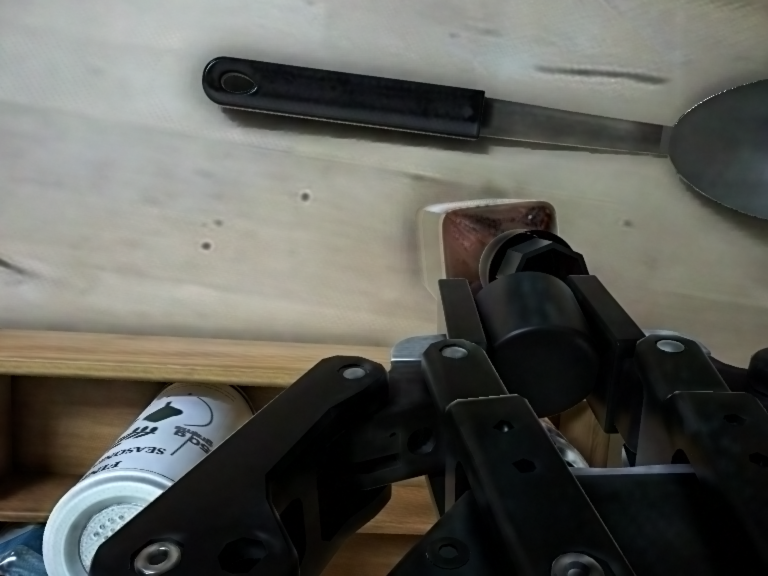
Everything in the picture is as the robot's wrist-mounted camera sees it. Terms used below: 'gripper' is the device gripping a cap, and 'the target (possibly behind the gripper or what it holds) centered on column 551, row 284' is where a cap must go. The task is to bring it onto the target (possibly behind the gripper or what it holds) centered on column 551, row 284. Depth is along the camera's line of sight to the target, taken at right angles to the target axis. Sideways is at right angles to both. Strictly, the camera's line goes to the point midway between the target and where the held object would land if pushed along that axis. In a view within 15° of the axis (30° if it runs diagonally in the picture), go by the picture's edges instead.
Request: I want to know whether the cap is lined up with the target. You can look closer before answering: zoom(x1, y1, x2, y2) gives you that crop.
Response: zoom(420, 200, 700, 480)
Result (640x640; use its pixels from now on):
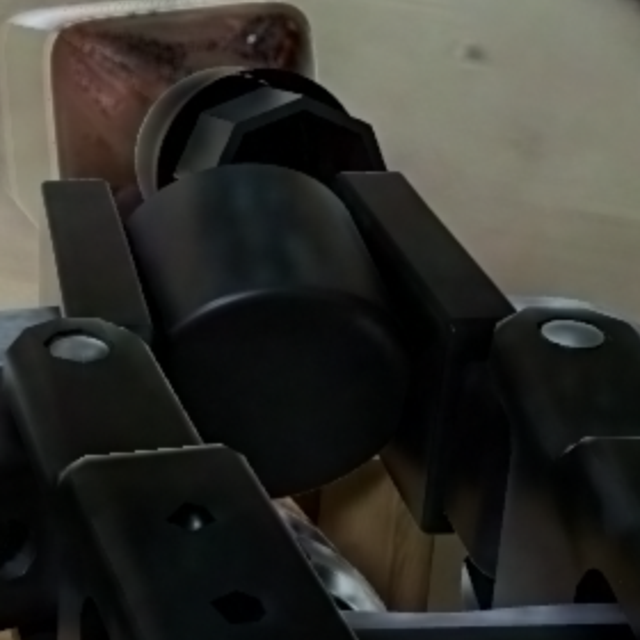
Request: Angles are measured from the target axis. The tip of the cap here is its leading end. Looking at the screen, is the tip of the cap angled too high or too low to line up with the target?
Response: Too high
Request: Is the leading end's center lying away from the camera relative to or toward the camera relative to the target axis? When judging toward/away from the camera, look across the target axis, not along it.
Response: toward
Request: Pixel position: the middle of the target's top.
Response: (300, 192)
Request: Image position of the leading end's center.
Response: (231, 267)
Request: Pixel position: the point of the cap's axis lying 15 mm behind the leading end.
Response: (261, 366)
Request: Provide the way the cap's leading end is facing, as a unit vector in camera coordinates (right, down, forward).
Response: [-0.03, -0.59, 0.81]
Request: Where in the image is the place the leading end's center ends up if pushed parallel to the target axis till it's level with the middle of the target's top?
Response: (197, 243)
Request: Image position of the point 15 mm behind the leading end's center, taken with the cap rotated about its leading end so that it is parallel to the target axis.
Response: (272, 296)
